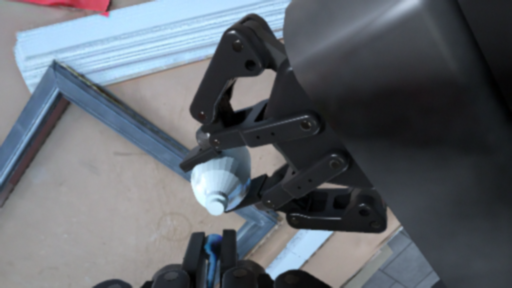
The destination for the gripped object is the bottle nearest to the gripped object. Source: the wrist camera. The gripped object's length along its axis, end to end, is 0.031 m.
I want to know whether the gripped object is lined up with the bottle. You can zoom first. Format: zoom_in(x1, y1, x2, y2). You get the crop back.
zoom_in(140, 158, 270, 288)
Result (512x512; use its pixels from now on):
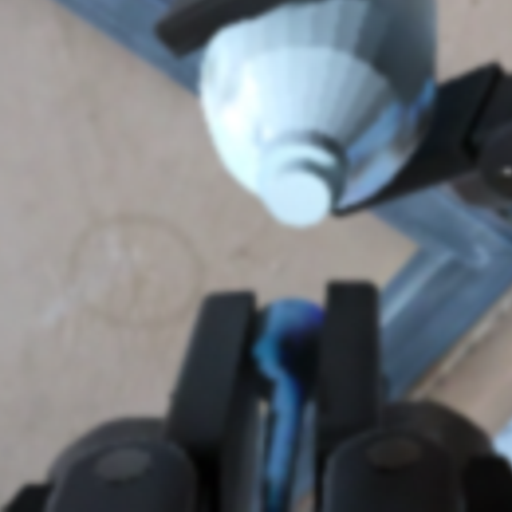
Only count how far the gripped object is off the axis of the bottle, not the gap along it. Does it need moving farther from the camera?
No.
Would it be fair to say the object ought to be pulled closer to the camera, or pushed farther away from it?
pulled
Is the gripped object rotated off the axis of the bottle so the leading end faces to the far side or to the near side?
Far side
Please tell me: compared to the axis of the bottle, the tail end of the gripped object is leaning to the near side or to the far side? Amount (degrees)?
Near side, 4°
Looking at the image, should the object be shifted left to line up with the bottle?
Yes
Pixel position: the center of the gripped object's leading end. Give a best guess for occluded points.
(292,343)
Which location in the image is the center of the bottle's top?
(298,199)
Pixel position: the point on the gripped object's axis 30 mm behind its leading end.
(270,507)
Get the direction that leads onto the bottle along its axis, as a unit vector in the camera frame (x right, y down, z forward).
[-0.05, -0.34, 0.94]
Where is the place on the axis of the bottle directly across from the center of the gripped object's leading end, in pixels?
(287,283)
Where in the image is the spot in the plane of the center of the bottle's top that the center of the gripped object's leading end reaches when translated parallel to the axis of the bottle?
(303,254)
